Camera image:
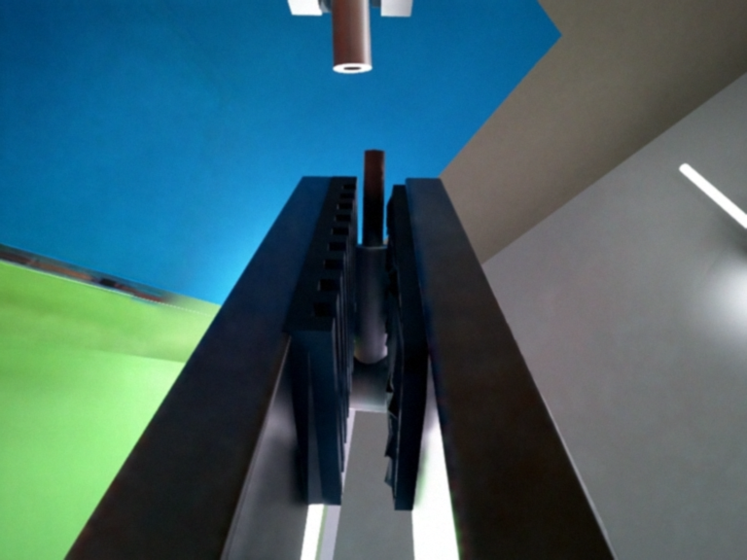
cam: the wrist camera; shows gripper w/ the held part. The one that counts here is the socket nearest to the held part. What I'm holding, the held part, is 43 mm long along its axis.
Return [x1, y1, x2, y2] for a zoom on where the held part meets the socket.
[150, 0, 560, 410]
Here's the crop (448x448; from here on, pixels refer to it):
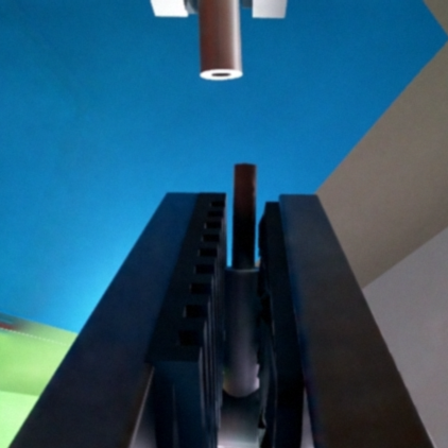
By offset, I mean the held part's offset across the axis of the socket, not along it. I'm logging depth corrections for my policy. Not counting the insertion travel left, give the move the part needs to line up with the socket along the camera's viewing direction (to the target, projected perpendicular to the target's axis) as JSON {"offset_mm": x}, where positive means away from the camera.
{"offset_mm": 10.4}
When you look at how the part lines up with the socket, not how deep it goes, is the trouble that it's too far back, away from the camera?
No
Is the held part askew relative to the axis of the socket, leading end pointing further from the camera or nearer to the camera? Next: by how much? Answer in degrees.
Further, 0.8 degrees
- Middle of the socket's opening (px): (221, 73)
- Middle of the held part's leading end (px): (245, 162)
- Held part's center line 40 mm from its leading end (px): (239, 427)
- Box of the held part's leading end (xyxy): [233, 161, 257, 163]
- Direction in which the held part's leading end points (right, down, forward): [0.02, -0.98, -0.21]
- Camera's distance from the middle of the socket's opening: 8.0 cm
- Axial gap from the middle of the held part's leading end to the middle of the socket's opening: 13.8 mm
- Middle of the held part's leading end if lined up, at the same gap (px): (220, 167)
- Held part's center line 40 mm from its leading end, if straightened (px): (240, 425)
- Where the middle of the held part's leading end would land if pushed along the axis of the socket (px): (247, 54)
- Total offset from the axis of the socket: 11.0 mm
